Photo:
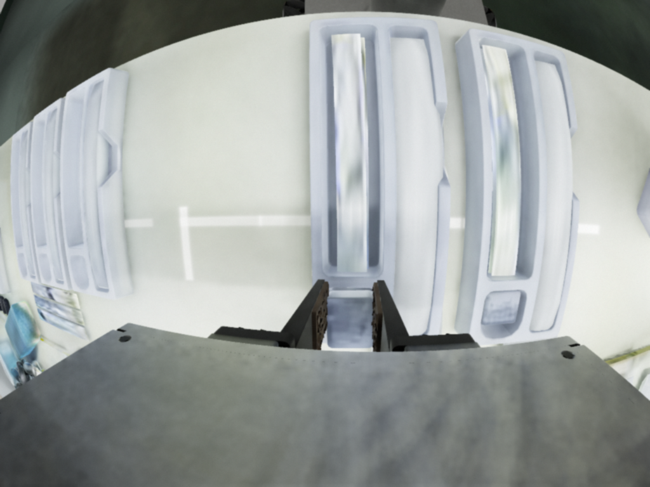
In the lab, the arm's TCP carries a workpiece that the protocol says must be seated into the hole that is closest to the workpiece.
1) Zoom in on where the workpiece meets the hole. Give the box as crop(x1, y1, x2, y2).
crop(280, 230, 420, 370)
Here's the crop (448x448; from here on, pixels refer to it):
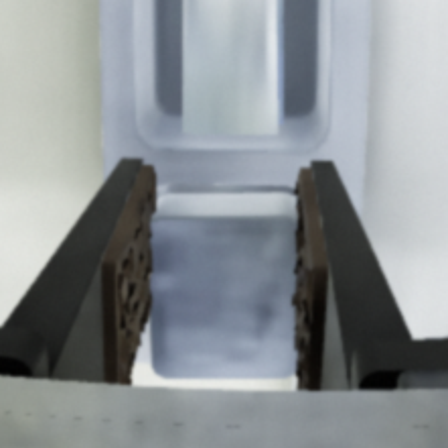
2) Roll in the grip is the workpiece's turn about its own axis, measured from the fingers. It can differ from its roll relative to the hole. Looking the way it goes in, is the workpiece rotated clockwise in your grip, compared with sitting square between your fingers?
No
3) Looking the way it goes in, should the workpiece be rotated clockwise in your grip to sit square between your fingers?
Yes
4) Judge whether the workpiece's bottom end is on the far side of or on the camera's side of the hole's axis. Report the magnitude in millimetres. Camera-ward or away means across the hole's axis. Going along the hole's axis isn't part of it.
6.9 mm to the camera's side
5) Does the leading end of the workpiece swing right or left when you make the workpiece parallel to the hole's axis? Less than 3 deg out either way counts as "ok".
ok
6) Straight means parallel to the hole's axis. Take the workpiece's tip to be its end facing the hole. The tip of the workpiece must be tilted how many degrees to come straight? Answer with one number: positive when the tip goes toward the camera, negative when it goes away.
+4.2°
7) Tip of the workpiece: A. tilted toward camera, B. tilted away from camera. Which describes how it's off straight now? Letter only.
B
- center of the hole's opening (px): [228, 264]
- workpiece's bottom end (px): [228, 269]
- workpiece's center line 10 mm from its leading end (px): [225, 288]
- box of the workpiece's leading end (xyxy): [155, 190, 298, 342]
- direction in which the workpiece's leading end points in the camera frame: [0.13, -0.10, 0.99]
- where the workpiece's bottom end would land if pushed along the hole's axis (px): [232, 234]
